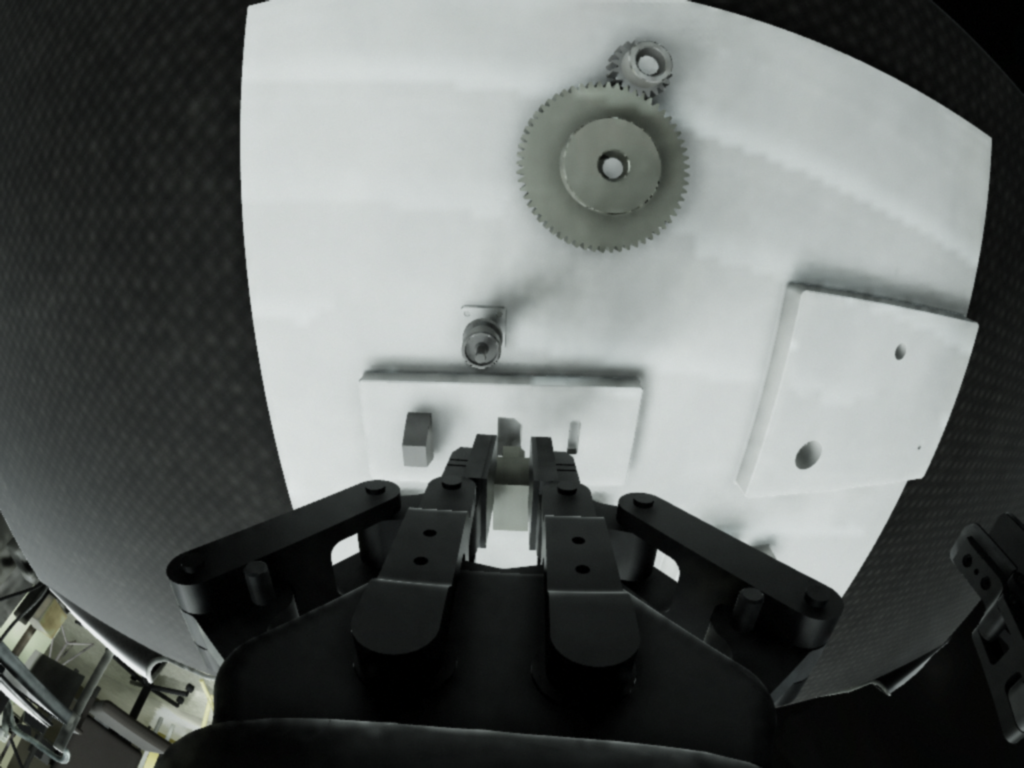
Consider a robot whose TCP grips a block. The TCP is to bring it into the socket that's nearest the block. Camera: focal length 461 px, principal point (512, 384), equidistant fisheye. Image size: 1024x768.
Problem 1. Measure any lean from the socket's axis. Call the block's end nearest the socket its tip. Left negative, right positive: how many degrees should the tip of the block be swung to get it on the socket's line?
-3°
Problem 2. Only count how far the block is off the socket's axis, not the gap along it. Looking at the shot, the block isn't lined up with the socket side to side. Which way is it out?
Right
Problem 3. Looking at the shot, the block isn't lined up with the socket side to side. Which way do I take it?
Left
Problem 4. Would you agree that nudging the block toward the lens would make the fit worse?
No
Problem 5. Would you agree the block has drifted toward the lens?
No
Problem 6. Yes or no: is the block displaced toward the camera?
No
